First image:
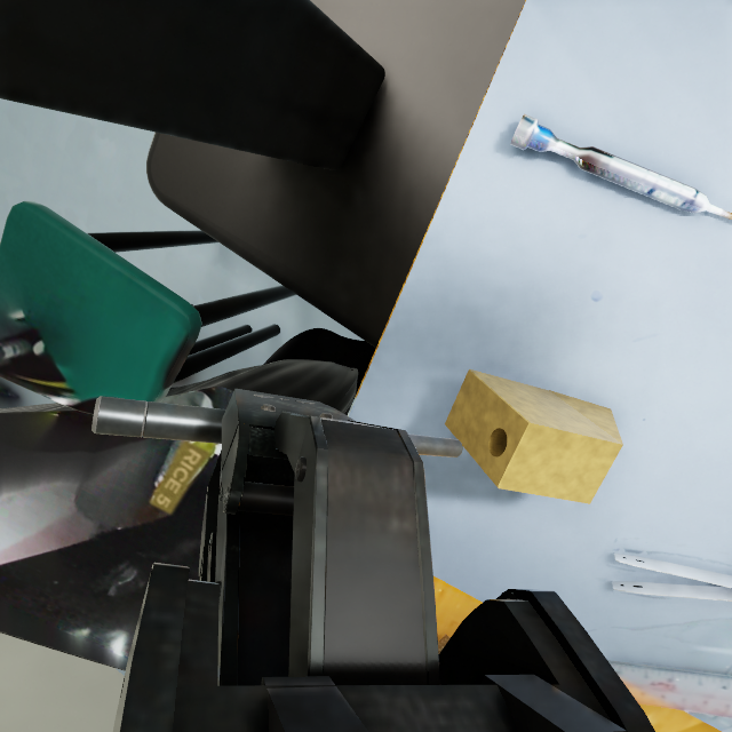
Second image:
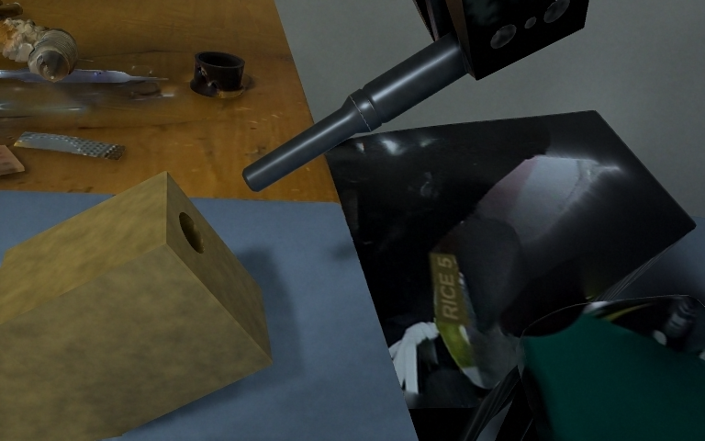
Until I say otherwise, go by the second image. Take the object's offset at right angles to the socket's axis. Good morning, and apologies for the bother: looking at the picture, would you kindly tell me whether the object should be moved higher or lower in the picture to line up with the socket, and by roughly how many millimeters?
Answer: Lower, by 4.9 mm
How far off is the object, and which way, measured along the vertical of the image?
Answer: 4.9 mm toward the top
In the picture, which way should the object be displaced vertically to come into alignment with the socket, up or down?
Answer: Down
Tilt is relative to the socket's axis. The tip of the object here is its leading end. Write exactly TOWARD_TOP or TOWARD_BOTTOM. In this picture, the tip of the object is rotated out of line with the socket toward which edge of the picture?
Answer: TOWARD_BOTTOM
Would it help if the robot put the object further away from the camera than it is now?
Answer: No
